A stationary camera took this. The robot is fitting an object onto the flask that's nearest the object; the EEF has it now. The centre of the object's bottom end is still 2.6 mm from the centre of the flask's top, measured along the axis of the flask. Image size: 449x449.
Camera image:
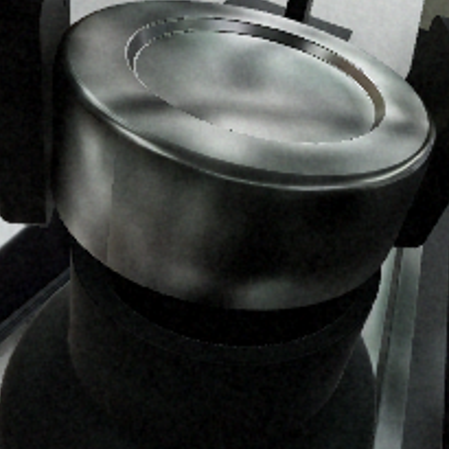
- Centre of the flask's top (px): x=239, y=235
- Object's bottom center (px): x=238, y=186
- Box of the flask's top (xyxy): [69, 148, 381, 363]
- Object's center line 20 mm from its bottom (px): x=261, y=83
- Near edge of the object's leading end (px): x=208, y=309
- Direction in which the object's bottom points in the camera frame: [-0.30, 0.80, 0.53]
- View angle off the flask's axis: 48°
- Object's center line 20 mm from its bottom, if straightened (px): x=260, y=84
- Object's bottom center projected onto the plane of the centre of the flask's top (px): x=235, y=198

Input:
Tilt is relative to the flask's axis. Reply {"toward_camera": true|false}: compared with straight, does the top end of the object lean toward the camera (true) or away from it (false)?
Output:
{"toward_camera": false}

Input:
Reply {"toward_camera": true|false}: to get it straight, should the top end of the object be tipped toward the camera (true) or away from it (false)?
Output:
{"toward_camera": true}

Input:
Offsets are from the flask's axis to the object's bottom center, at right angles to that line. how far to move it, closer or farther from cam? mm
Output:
closer, 9.3 mm
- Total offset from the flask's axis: 9.5 mm
